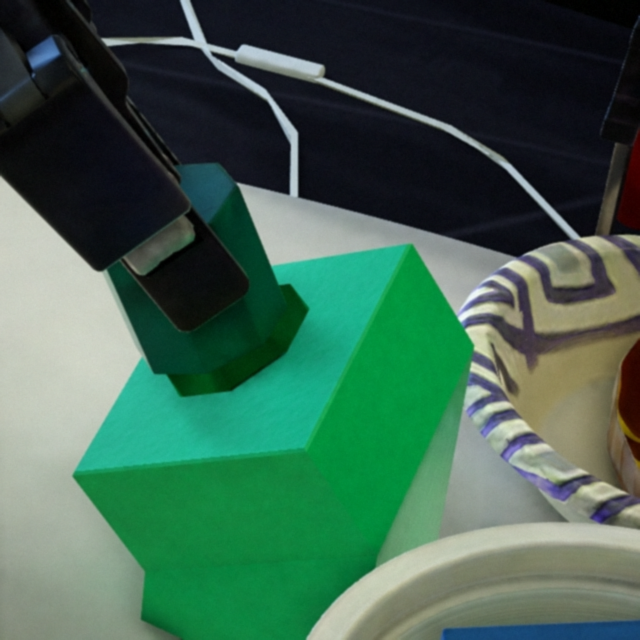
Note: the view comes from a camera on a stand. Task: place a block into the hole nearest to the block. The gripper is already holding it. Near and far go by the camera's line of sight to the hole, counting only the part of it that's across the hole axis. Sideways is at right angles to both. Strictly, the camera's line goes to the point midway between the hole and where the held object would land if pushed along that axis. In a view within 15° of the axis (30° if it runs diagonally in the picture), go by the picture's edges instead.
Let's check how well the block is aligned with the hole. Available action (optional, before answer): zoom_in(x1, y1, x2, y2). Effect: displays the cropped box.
zoom_in(70, 160, 370, 460)
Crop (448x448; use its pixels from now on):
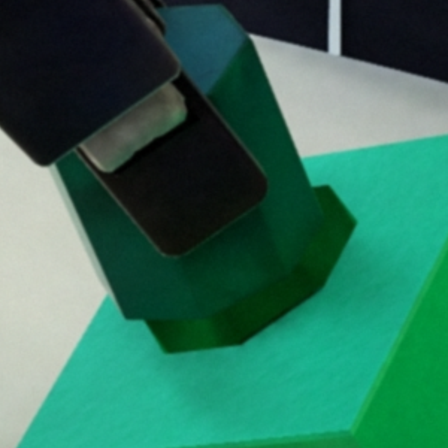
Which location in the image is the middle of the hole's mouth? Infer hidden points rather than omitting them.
x=247, y=268
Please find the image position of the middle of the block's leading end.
x=212, y=251
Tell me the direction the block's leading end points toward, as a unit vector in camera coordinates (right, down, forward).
[0.31, 0.79, 0.52]
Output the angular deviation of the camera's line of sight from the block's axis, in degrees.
59
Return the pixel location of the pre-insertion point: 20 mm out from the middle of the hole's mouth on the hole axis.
x=191, y=185
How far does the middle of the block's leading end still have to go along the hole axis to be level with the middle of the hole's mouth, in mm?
6.1 mm
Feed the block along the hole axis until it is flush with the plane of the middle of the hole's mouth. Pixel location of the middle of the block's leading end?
x=229, y=276
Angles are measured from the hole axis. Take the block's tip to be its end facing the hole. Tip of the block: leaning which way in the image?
Left
